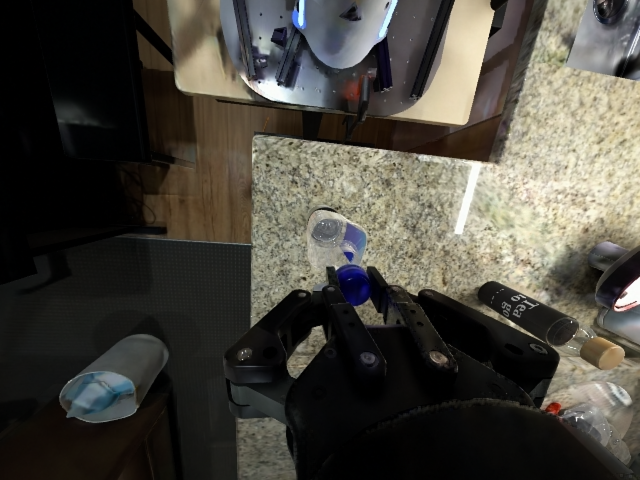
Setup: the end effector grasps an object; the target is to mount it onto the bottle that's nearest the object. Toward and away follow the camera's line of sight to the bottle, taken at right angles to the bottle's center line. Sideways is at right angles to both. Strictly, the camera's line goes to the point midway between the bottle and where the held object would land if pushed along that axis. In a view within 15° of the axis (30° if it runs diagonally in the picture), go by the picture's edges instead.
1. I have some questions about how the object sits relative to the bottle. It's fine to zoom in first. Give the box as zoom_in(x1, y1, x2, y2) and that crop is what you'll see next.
zoom_in(280, 250, 380, 350)
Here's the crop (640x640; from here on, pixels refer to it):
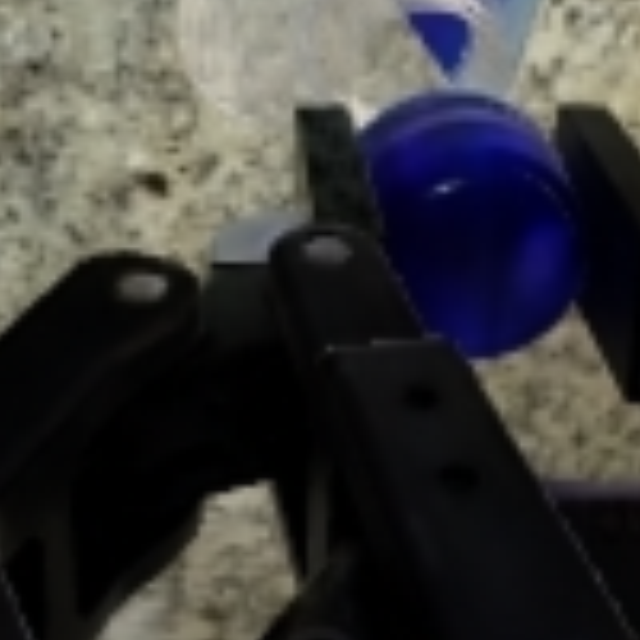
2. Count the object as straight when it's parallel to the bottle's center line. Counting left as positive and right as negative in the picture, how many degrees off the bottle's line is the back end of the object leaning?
4°
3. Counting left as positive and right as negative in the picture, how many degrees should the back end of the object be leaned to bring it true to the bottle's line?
-4°
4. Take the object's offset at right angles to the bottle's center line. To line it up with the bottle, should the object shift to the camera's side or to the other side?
the camera's side
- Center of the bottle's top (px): (427, 86)
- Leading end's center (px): (446, 189)
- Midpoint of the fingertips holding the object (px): (443, 170)
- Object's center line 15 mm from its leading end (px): (469, 249)
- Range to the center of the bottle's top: 17.5 cm
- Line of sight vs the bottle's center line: 24°
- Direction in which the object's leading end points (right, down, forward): [-0.04, -0.31, 0.95]
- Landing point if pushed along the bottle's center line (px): (437, 171)
